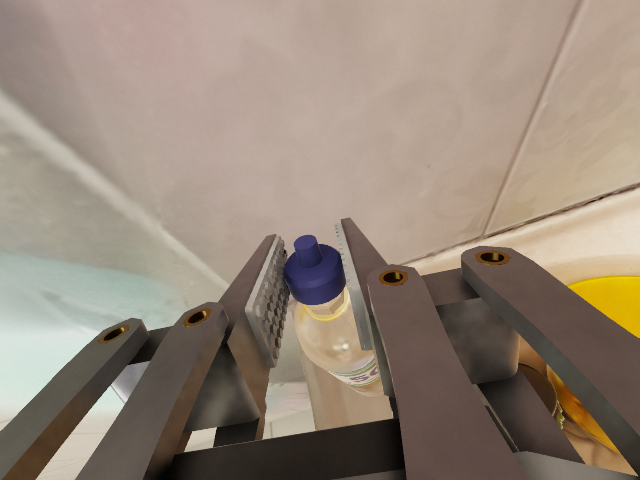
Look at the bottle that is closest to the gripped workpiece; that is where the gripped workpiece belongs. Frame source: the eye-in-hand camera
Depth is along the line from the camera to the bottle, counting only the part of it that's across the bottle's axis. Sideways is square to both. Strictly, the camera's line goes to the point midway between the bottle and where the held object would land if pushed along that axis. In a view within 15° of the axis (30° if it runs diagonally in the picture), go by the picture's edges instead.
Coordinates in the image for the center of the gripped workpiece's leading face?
[317, 281]
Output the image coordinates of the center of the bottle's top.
[321, 289]
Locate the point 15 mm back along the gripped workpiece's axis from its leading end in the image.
[309, 255]
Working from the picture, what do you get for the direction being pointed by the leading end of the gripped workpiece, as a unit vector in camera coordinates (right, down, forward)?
[0.22, 0.78, 0.59]
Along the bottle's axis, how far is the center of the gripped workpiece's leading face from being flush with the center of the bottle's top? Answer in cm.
0.7 cm
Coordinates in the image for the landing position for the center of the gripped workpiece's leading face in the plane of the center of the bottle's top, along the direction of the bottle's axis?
[322, 288]
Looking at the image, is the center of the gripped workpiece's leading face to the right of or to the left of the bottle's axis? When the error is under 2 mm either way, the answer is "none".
none
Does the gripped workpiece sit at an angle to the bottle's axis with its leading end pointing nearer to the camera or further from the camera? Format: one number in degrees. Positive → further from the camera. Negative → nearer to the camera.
-13
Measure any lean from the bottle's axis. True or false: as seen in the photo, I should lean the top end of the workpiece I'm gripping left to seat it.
True
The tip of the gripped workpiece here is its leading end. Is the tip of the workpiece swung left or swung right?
It's swung left.
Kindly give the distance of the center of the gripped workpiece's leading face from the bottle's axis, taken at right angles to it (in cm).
0.1
